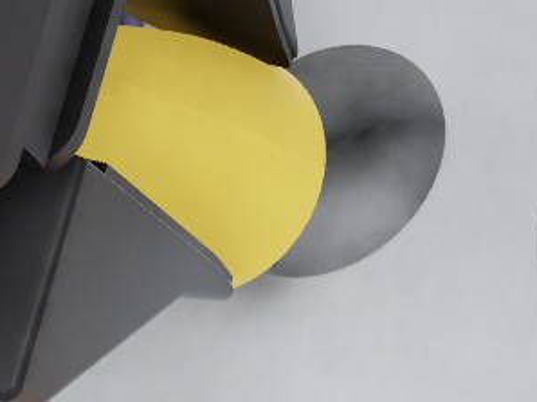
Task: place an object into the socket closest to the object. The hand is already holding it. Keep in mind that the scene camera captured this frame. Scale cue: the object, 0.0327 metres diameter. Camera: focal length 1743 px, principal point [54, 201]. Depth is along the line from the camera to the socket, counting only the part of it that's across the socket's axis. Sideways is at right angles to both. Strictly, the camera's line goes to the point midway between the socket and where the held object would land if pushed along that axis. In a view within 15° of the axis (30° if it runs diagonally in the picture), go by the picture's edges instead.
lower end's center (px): [213, 174]
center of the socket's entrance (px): [321, 158]
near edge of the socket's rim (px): [399, 232]
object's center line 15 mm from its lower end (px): [154, 138]
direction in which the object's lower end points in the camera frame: [0.56, 0.28, 0.78]
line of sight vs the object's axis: 35°
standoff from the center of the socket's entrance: 0.74 cm
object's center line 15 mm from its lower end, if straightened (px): [155, 119]
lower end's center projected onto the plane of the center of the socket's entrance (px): [240, 199]
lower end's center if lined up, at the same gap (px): [296, 131]
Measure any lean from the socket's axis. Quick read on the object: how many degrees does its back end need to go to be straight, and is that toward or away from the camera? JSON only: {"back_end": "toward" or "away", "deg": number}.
{"back_end": "away", "deg": 7}
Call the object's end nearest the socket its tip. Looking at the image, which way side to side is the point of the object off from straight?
Right
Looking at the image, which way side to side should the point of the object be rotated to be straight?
Left
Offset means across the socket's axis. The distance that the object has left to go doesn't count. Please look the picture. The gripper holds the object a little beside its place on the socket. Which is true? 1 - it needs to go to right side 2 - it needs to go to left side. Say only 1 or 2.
1
